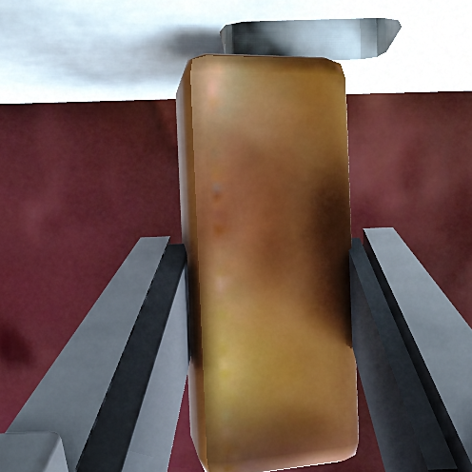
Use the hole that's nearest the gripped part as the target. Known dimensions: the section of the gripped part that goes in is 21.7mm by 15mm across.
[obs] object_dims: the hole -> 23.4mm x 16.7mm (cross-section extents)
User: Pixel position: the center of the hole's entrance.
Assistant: (308, 42)
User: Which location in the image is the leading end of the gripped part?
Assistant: (257, 65)
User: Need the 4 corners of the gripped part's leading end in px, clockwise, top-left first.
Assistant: (187, 46), (346, 52), (313, 80), (177, 77)
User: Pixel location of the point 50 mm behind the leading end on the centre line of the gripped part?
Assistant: (273, 430)
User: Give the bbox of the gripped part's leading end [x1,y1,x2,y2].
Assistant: [177, 46, 346, 80]
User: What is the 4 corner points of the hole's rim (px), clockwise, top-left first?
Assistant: (217, 22), (407, 16), (382, 58), (227, 63)
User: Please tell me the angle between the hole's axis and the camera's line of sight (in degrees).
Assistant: 72°
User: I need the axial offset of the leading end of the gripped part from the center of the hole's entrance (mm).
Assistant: 3.0 mm
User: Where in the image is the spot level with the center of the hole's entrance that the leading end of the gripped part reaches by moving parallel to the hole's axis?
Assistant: (257, 42)
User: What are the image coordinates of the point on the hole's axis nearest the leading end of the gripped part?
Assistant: (308, 64)
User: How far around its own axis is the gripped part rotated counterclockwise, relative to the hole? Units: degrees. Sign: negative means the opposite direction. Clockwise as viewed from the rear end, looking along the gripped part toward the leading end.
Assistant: -14
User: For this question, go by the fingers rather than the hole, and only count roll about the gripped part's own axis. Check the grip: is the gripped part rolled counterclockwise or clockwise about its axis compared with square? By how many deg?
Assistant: clockwise, 14°
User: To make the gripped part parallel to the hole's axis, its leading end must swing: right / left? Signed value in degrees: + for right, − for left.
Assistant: 1
